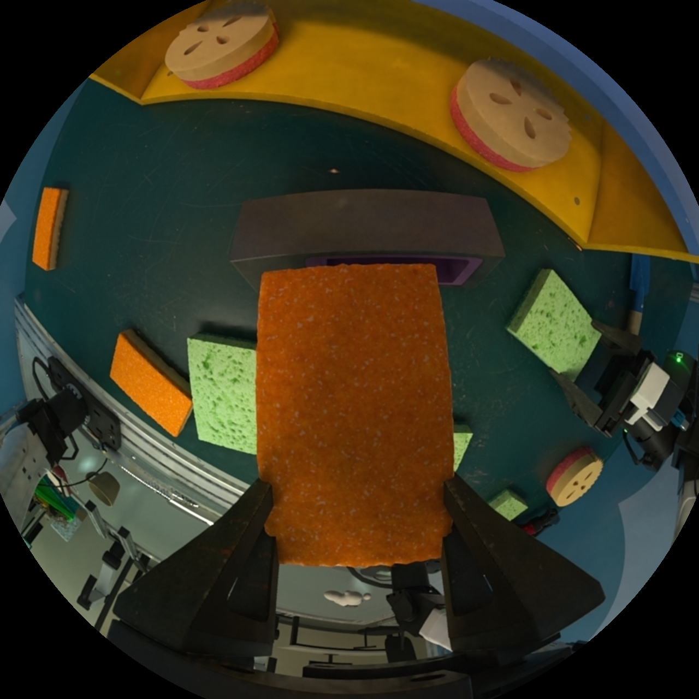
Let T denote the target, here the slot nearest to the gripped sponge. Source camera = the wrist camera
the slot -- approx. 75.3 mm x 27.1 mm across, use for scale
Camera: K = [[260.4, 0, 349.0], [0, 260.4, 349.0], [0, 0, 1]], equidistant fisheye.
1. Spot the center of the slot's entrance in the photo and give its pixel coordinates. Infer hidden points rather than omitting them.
[394, 270]
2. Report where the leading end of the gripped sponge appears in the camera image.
[348, 275]
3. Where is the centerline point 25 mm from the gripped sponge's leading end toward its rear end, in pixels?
[350, 333]
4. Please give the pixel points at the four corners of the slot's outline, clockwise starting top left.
[318, 259], [471, 260], [453, 283], [325, 284]
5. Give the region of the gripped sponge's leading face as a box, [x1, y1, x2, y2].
[261, 261, 434, 290]
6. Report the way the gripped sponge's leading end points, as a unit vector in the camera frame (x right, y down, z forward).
[-0.04, -0.98, 0.21]
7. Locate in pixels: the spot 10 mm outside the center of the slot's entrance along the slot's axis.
[396, 288]
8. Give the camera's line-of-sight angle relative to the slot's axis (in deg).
62
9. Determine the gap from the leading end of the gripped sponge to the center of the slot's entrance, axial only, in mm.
14
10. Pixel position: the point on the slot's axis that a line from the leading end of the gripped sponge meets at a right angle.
[397, 294]
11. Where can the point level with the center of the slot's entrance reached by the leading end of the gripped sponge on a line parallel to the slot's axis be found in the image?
[347, 247]
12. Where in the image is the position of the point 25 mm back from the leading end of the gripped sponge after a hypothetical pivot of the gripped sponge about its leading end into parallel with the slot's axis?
[350, 333]
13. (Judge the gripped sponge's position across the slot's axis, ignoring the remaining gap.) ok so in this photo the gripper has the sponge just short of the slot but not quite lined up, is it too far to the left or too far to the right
too far to the left
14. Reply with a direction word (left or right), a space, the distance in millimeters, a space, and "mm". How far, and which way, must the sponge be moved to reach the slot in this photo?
right 21 mm
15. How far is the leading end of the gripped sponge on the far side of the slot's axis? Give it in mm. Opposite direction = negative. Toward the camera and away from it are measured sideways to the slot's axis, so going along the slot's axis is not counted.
-24
